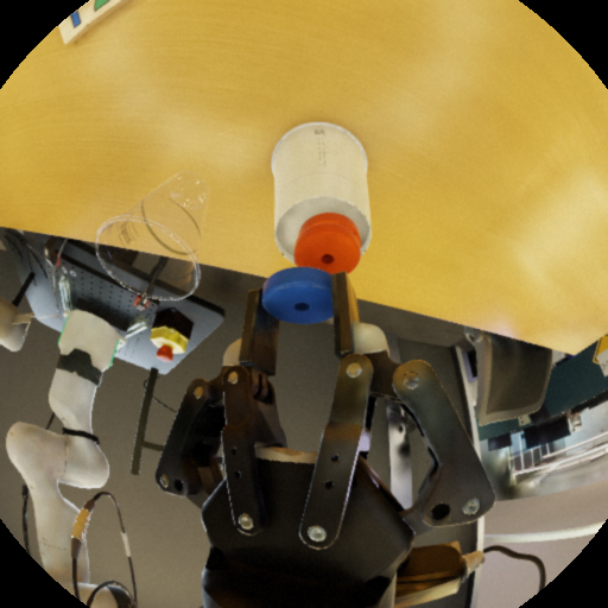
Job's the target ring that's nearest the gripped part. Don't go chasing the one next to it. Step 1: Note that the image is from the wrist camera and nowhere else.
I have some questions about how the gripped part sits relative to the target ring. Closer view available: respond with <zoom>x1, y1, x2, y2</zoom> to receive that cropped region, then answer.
<zoom>200, 130, 410, 340</zoom>
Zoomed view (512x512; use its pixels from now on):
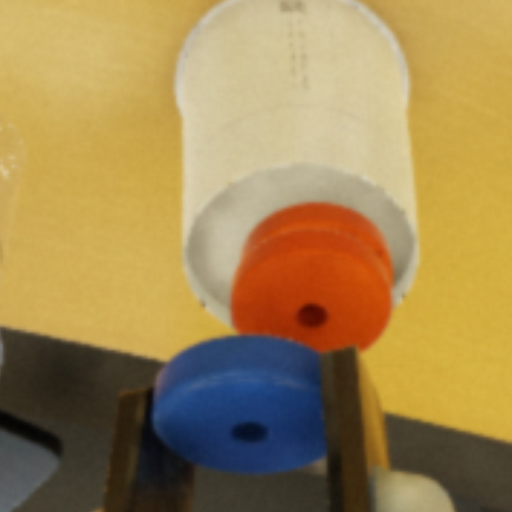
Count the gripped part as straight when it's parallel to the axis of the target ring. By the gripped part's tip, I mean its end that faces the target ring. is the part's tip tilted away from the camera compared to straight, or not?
no
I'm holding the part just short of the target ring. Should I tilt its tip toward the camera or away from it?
Away from the camera.
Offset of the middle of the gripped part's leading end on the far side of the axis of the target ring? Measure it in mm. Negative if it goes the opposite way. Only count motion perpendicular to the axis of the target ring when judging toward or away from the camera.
-4.9
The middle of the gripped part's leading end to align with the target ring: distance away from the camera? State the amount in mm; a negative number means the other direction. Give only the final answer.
4.9
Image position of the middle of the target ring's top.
[311, 317]
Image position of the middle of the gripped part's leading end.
[251, 389]
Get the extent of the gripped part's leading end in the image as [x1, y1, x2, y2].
[156, 329, 345, 436]
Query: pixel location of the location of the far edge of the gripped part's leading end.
[255, 436]
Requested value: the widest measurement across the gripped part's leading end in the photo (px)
189
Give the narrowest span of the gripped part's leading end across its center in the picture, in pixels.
106
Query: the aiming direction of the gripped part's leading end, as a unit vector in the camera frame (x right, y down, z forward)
[0.02, -0.86, 0.51]
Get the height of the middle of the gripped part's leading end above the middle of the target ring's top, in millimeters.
25.1
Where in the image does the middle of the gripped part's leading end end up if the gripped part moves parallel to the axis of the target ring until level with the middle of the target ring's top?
[254, 301]
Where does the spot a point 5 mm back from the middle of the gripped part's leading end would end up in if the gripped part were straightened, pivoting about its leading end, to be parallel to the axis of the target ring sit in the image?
[250, 410]
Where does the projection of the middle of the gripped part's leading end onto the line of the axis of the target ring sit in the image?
[315, 404]
